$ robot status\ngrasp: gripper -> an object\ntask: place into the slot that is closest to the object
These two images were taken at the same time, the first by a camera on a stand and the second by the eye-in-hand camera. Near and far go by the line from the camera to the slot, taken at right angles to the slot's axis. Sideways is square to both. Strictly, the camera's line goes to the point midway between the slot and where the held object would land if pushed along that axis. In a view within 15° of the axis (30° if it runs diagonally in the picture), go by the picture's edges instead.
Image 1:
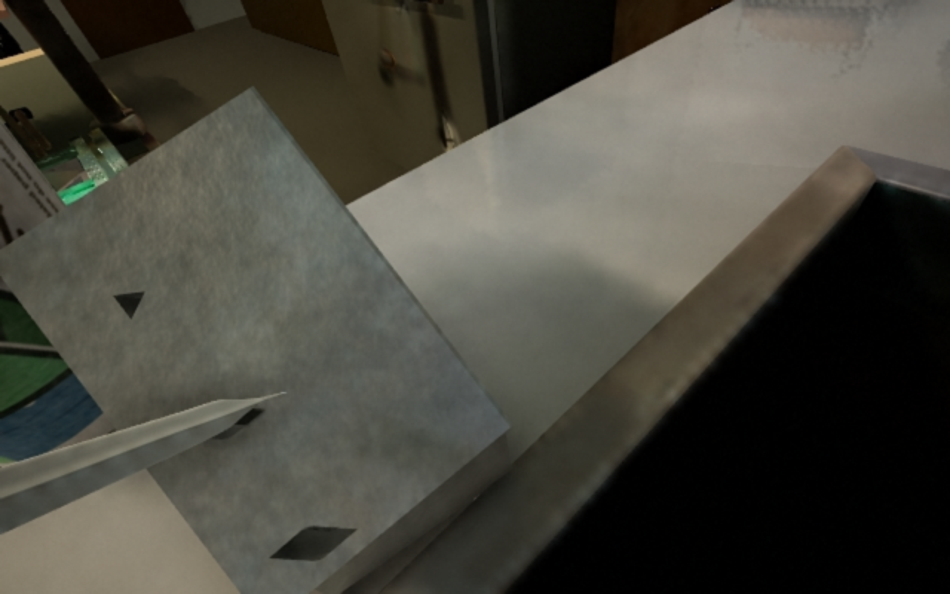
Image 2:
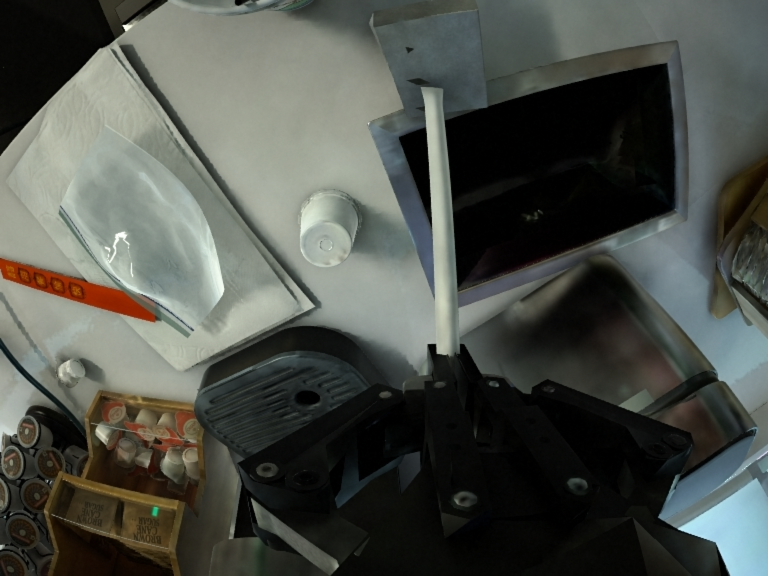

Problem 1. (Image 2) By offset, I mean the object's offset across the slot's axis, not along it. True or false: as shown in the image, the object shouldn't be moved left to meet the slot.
False
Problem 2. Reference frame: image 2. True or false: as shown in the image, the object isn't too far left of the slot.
True
